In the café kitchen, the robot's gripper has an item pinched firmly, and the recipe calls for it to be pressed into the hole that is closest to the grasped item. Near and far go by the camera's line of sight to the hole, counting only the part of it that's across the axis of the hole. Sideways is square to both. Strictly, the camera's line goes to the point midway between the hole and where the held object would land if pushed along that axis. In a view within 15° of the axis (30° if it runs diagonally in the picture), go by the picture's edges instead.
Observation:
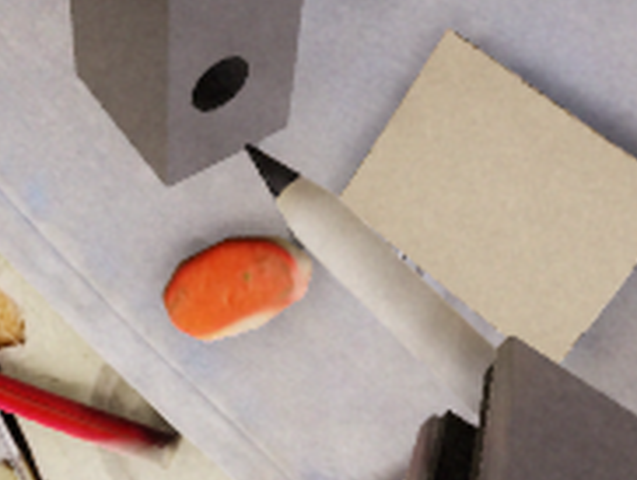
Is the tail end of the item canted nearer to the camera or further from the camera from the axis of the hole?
further
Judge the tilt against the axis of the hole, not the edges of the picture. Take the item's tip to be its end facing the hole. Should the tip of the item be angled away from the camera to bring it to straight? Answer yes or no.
yes
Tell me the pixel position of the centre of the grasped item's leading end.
(244, 143)
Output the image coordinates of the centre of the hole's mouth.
(220, 84)
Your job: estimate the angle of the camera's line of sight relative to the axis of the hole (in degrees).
57
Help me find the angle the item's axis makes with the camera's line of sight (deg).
70
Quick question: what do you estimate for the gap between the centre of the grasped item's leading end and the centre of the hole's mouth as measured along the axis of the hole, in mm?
13
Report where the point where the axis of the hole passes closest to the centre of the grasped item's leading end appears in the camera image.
(262, 129)
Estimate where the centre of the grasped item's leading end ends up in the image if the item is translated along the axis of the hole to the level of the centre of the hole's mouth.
(203, 98)
